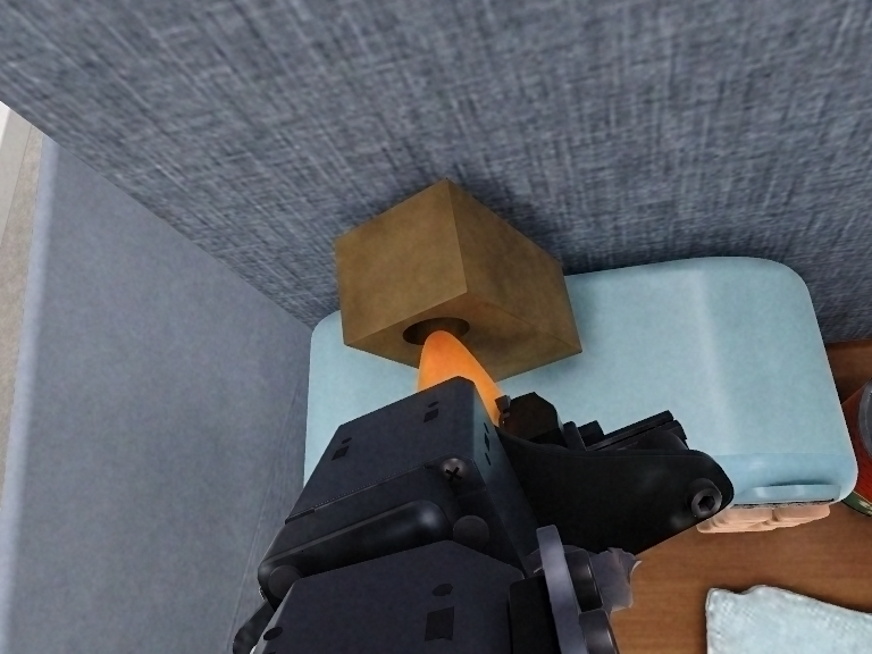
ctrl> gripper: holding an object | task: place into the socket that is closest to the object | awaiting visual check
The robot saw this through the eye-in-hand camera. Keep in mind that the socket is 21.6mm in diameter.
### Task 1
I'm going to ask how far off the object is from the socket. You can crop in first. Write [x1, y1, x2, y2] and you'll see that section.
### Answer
[360, 270, 480, 390]
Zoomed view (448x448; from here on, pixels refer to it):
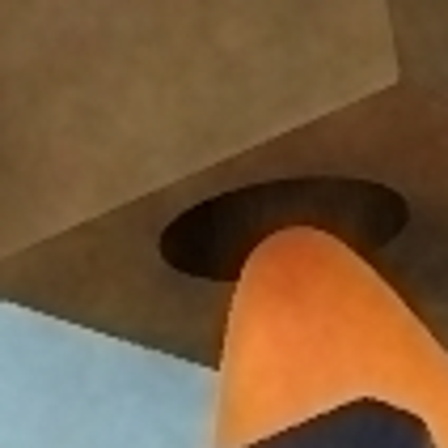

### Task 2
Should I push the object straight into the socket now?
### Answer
No. Tilt the object's tail end 7.1° to the left, pivoting on its leading end. Shift the object 8.4 mm away from the viewer. Then slide it straight in.

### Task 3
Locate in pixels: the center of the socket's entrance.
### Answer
x=284, y=231

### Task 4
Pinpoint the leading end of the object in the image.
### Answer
x=284, y=232

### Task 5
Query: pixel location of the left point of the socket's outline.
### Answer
x=158, y=251

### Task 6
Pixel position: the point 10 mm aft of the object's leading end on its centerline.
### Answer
x=317, y=344

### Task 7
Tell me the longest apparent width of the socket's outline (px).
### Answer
253

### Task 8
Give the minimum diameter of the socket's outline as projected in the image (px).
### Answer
98

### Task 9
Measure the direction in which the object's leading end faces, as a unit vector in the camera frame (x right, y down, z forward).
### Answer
[-0.26, -0.88, 0.40]

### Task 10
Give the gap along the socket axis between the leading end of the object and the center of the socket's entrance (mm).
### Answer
3.6

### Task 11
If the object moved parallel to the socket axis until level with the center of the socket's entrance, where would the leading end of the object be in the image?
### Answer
x=278, y=192

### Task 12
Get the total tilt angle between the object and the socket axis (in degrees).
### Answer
7.1
